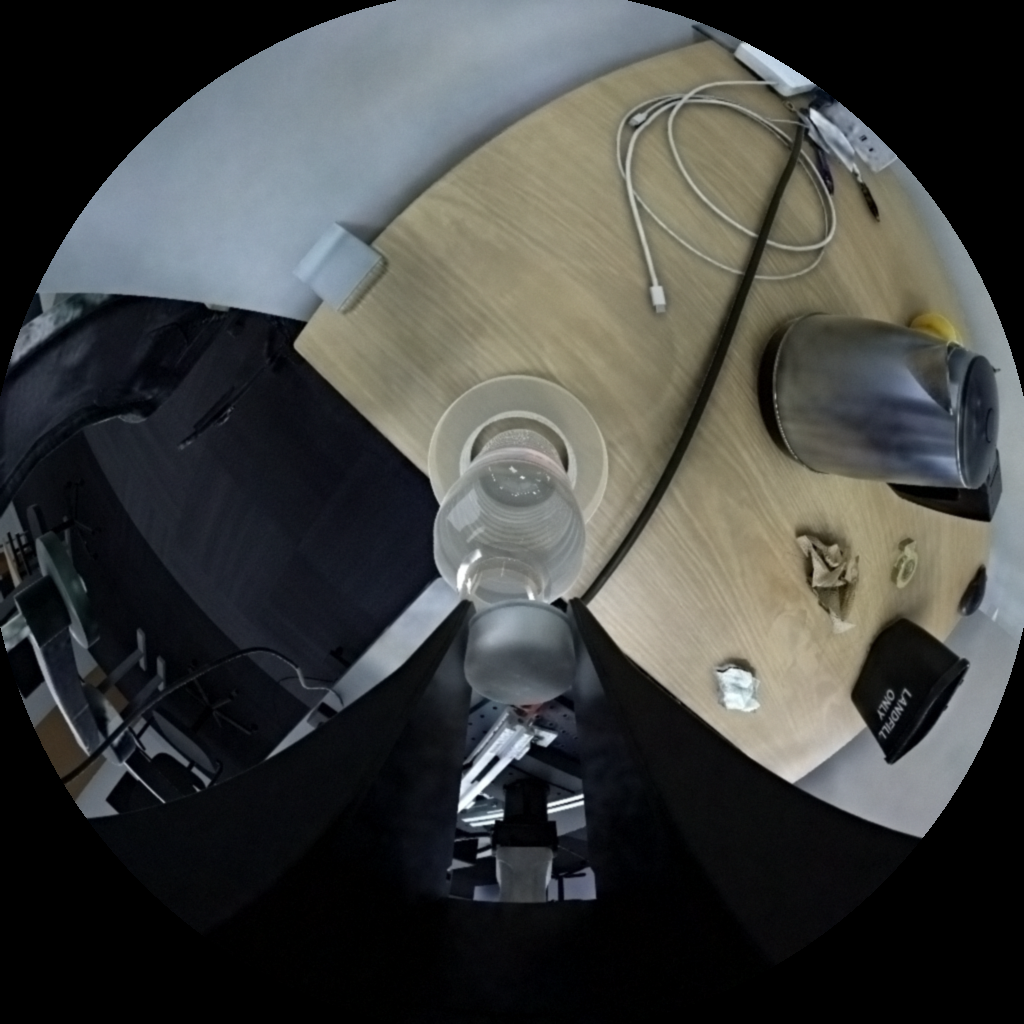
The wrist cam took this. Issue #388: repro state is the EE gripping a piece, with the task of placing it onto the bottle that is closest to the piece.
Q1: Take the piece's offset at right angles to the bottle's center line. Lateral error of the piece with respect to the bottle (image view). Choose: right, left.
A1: Right
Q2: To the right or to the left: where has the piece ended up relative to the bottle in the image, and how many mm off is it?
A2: To the right, 6.2 mm
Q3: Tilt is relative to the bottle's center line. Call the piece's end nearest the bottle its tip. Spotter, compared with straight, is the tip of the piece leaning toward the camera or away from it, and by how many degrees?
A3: Toward the camera, 8°
